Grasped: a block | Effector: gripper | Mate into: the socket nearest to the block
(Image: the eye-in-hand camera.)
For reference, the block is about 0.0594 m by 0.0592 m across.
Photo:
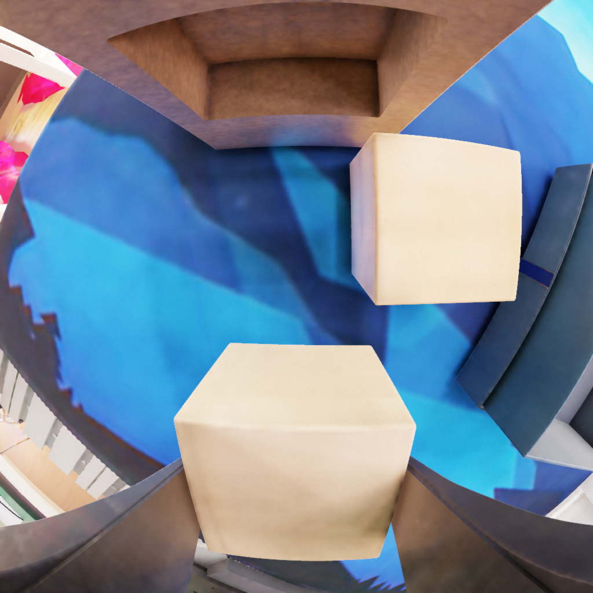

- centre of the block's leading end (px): (297, 374)
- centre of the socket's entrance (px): (282, 76)
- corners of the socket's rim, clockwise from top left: (104, 40), (450, 19), (379, 117), (205, 120)
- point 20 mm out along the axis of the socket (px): (282, 147)
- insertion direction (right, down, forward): [0.00, -0.97, -0.25]
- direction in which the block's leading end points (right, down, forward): [0.01, -0.98, -0.18]
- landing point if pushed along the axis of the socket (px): (298, 89)
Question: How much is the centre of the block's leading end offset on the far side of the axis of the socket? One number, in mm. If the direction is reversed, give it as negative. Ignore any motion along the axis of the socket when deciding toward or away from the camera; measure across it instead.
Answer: 8.8
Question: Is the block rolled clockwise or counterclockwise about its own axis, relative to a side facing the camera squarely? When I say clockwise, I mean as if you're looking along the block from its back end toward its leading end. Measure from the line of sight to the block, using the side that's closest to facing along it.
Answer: counterclockwise
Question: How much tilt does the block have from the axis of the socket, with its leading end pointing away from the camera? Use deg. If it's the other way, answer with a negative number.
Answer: 4
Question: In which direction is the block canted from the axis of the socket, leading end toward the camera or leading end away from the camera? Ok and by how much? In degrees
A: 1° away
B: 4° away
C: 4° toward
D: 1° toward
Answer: B
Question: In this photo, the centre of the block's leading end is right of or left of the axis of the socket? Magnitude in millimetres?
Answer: 4.2 mm right
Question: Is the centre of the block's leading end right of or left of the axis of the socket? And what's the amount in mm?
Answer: 4.2 mm right
